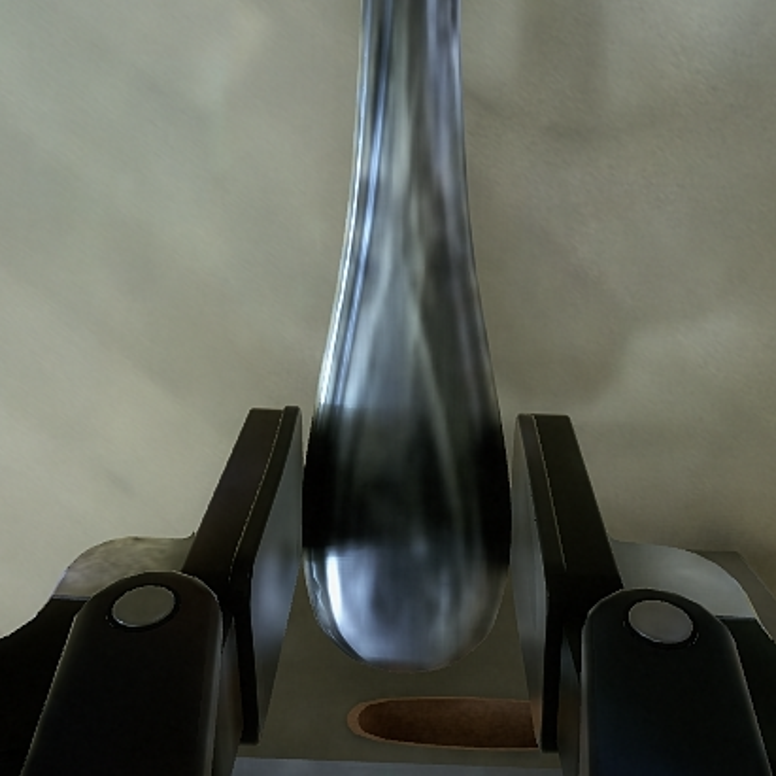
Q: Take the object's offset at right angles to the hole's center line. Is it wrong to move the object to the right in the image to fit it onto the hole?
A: No
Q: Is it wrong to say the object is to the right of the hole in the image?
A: Yes
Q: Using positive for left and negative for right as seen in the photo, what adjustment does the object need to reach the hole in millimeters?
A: -10 mm
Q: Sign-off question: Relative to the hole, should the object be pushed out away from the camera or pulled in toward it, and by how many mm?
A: In toward the camera, 1 mm
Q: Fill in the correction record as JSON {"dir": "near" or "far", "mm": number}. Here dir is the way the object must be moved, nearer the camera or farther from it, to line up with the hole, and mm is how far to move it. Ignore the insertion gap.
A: {"dir": "near", "mm": 1}
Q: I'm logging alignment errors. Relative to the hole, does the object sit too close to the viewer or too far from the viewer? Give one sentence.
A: It sits too far from the viewer.
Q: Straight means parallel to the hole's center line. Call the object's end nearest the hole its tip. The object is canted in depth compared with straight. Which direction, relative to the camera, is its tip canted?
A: Toward the camera
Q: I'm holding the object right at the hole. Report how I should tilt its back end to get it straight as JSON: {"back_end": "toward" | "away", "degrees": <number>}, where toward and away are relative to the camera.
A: {"back_end": "toward", "degrees": 3}
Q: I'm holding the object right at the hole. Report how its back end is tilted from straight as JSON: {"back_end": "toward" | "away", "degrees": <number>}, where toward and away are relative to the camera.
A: {"back_end": "away", "degrees": 3}
